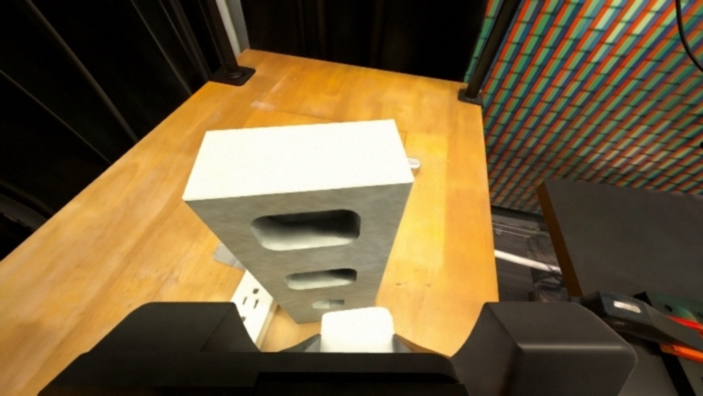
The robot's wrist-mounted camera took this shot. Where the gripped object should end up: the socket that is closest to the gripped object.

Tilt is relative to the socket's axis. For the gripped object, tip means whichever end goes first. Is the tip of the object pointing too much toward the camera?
No

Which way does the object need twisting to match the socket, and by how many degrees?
Clockwise, 17°

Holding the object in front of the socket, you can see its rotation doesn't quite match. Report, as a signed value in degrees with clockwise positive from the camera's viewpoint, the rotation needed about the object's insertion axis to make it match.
+17 degrees

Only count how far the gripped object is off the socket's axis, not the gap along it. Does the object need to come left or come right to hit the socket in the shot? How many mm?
Left, 21.1 mm

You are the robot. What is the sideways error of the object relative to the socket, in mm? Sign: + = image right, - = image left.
+21.1 mm

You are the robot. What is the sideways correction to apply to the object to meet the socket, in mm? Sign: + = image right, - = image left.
-21.1 mm

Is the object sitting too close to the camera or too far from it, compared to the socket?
Too far

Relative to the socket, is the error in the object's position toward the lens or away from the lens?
Away from the lens

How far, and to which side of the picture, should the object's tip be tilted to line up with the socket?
7° to the left

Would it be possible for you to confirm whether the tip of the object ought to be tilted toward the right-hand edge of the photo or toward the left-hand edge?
It ought to be tilted toward the left-hand edge.
